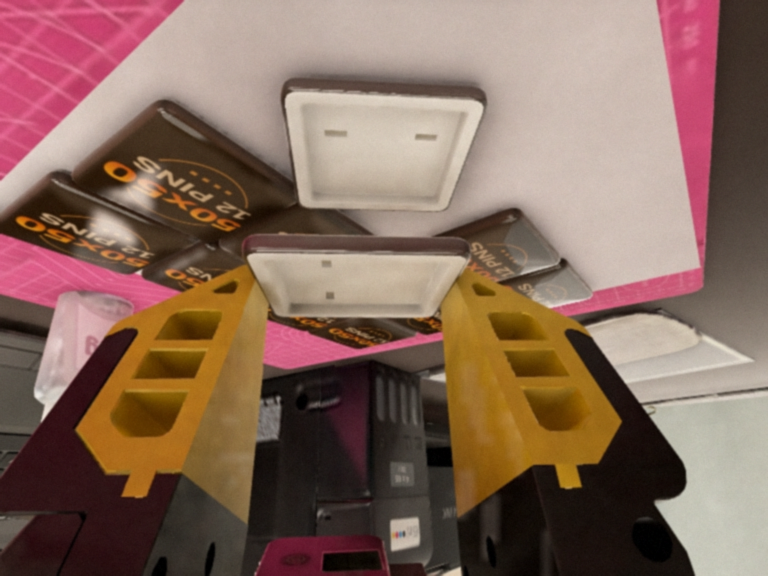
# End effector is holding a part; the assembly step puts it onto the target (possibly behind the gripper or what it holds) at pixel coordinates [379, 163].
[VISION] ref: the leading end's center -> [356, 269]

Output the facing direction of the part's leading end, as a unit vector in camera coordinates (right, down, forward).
[-0.02, -0.94, 0.34]
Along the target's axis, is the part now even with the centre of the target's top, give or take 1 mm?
No
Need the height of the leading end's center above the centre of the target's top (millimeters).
30.8 mm
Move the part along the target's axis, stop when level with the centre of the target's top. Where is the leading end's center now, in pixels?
[356, 175]
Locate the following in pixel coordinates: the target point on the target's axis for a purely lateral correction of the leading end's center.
[381, 260]
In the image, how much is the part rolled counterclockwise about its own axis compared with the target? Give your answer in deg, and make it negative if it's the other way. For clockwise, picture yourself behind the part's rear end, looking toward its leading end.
1
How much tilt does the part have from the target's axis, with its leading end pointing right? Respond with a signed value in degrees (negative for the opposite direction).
0
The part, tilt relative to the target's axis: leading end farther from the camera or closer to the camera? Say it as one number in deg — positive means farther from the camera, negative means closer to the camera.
-4
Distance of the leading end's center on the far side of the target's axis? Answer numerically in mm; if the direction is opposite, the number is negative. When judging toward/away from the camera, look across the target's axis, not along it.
5.6
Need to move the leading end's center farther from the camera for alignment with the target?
No
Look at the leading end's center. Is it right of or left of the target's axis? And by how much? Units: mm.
Left, 6.6 mm
